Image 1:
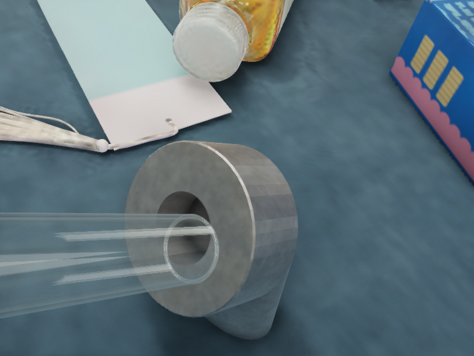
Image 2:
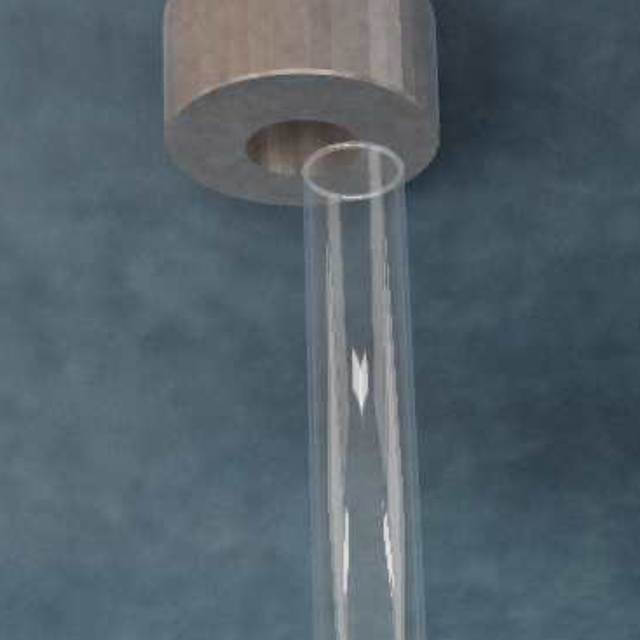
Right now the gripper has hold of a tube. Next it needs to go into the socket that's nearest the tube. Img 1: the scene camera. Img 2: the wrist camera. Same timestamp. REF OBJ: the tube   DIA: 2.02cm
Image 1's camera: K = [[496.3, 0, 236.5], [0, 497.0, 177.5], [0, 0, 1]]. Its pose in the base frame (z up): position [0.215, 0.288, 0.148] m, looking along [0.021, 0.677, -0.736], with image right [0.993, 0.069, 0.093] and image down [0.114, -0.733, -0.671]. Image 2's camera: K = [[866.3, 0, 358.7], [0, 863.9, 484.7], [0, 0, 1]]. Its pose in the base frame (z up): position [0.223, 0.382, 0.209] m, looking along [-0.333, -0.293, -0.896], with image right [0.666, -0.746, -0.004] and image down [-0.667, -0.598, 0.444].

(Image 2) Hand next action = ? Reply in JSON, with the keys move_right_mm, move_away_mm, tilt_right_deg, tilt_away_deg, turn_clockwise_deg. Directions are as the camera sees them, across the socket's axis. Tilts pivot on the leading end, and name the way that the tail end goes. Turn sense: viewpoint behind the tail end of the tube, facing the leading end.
{"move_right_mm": -9.8, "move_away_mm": 1.9, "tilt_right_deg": 0, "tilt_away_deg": 6, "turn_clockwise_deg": 0}
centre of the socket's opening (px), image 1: [181, 228]
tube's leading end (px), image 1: [191, 248]
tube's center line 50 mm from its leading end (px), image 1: [41, 261]
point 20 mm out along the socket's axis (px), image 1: [132, 234]
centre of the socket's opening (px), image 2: [303, 149]
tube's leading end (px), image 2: [353, 169]
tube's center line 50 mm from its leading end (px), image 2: [361, 411]
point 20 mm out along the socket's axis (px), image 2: [306, 245]
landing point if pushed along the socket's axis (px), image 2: [352, 144]
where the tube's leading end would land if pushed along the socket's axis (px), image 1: [203, 246]
